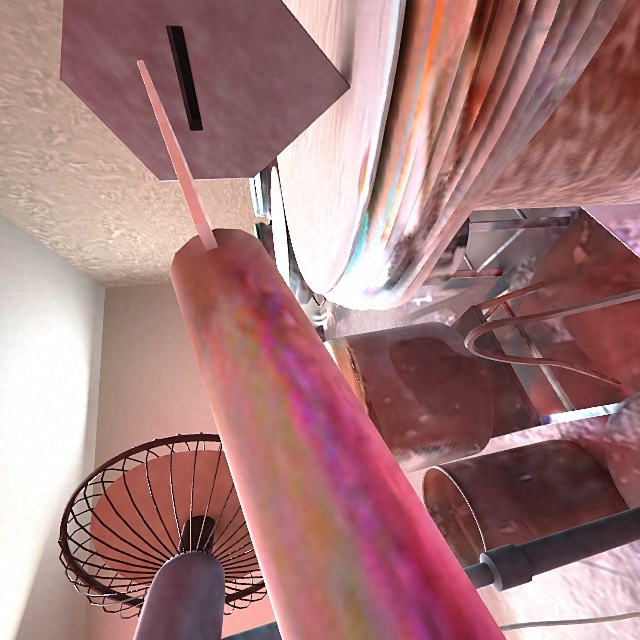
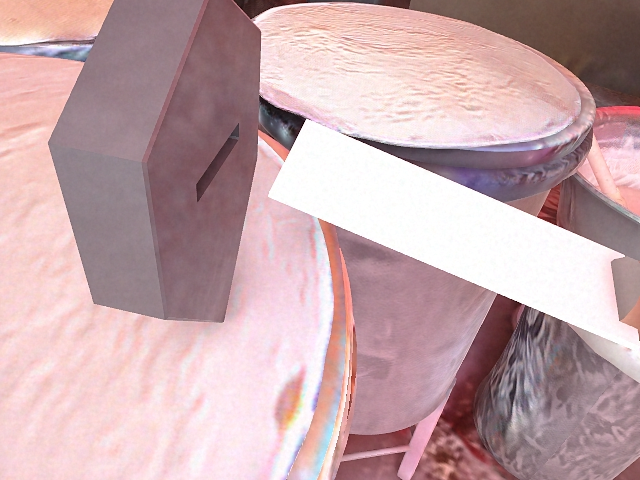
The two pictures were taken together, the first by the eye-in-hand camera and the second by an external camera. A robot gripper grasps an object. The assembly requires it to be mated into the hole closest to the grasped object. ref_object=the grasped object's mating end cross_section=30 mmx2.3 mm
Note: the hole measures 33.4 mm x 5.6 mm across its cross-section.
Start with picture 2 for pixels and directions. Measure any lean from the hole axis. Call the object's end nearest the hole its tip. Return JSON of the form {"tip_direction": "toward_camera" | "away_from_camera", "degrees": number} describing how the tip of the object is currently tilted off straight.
{"tip_direction": "toward_camera", "degrees": 6}

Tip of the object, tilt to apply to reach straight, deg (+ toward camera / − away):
-6°

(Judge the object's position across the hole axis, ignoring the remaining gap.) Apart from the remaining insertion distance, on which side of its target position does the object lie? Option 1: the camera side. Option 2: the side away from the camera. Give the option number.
1

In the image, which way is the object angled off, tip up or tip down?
Tip up

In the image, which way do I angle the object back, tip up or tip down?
Tip down

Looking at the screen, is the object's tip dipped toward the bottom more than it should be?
No

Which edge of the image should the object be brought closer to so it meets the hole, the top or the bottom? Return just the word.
bottom

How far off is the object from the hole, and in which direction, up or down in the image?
4.7 mm up

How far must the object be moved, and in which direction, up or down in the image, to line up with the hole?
4.7 mm down
